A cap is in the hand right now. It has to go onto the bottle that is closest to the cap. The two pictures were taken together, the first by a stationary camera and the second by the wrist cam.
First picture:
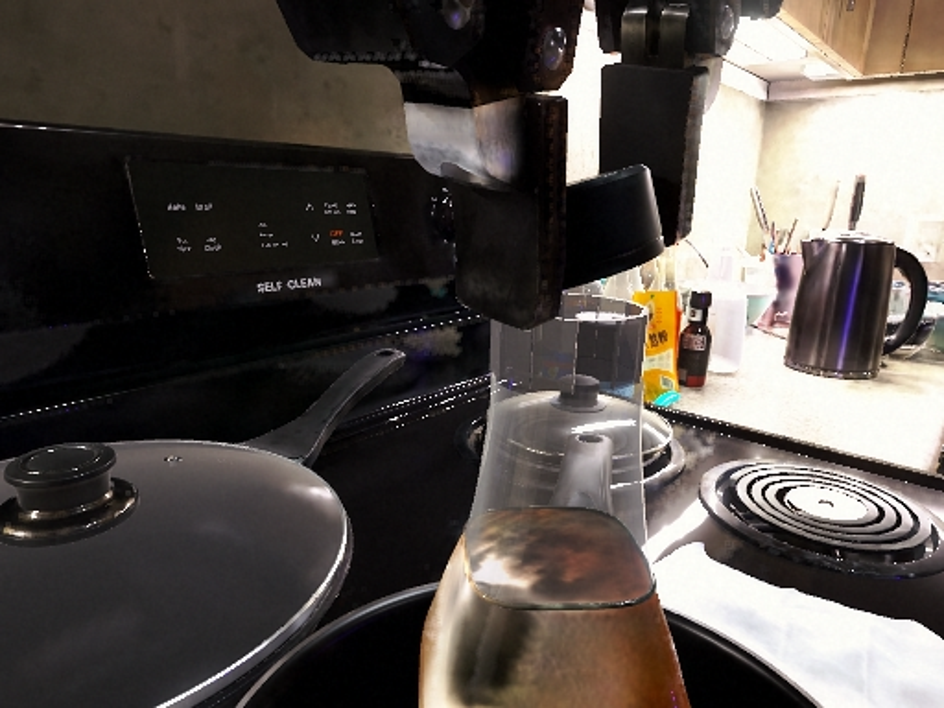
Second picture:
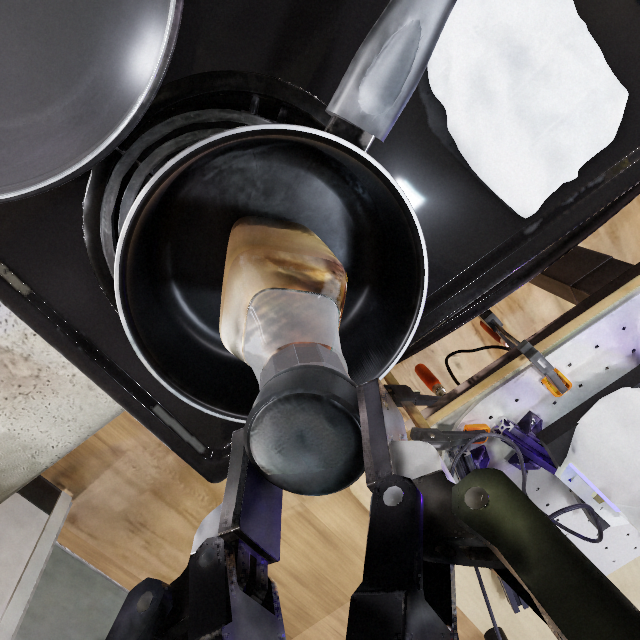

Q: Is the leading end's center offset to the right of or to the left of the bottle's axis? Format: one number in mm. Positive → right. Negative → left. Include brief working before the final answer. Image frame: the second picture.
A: Leading end at (313, 415), bottle at (310, 405)
Gap along the axis ≈ 6.2 mm
Pushed straight on, it lands at (310, 405)
Its miss has a component of 0.2 px right
Scale that way ≈ 2.82 px/mm
Offset = 0.2 / 2.82 = 0.1 mm
Answer: +0.1

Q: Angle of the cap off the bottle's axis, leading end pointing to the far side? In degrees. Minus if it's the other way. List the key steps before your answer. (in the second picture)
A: Leading end at (313, 415)
10 mm back along its center line: (309, 430)
If it were straight, that would be at (317, 432)
The difference has a component of 3.6 px to the near side
At about 2.56 px/mm, that's 3.6 / 2.56 = 1.4 mm
Its tail end leans asin(1.4 / 10) = 8° that way, so its leading end points to the far side
Answer: +8

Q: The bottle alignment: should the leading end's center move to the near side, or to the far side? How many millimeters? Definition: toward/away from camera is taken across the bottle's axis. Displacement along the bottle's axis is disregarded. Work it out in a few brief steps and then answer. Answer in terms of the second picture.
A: The second picture: leading end at (313, 415), bottle at (310, 405)
The first picture: leading end at (572, 277), bottle at (570, 305)
Let g be the gap along the axis, d the offset away from the second picture's camera, and s the offset to the right in the second picture
s ≈ 0.1 mm
In the second picture it looks 3.5 mm out along the axis: 0.55 g + 0.84 d = 3.5
In the first picture it looks 6.1 mm out along the axis: 0.99 g - 0.14 d + 0.1 s = 6.1
Solving: g = 6.2 mm, d = 0.1 mm
Answer: 0.1 mm to the near side
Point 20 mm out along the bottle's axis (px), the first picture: (576, 212)
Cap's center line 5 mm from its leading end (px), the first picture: (567, 255)
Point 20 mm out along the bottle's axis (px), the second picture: (319, 439)
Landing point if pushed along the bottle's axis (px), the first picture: (571, 305)

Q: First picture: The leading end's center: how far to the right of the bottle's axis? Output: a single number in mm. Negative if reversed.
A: +0.2

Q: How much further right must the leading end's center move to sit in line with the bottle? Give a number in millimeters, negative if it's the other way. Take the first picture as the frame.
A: -0.2
